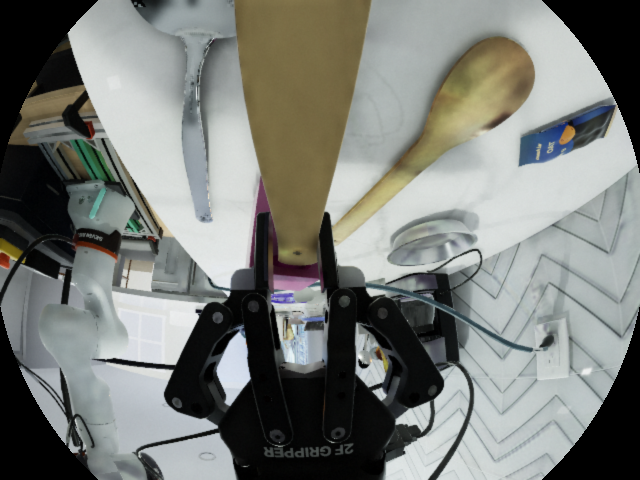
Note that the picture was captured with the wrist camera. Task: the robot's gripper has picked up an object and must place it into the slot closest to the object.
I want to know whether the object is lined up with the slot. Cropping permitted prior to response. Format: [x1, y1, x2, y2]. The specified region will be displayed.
[190, 110, 410, 330]
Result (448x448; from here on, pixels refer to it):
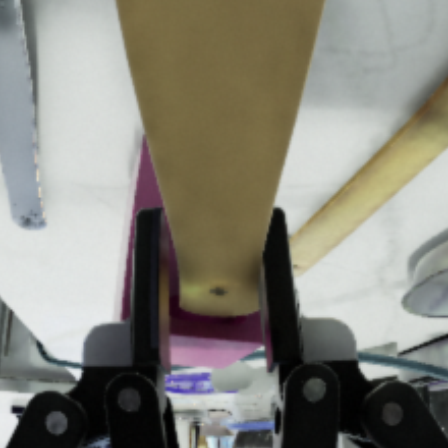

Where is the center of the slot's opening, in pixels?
[206, 309]

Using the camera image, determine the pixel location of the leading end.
[220, 307]

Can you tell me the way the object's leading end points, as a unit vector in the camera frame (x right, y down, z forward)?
[-0.08, 0.37, 0.92]

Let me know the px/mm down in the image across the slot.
2.9

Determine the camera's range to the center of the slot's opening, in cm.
14.9 cm

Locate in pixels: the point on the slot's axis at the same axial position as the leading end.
[208, 306]

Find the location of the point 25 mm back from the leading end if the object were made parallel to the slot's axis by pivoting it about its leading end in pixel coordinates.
[247, 280]

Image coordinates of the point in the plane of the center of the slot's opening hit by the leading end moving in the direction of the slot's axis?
[217, 310]

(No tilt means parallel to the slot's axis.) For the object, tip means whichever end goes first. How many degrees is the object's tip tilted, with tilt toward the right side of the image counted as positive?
18°

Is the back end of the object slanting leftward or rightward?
It slants leftward.
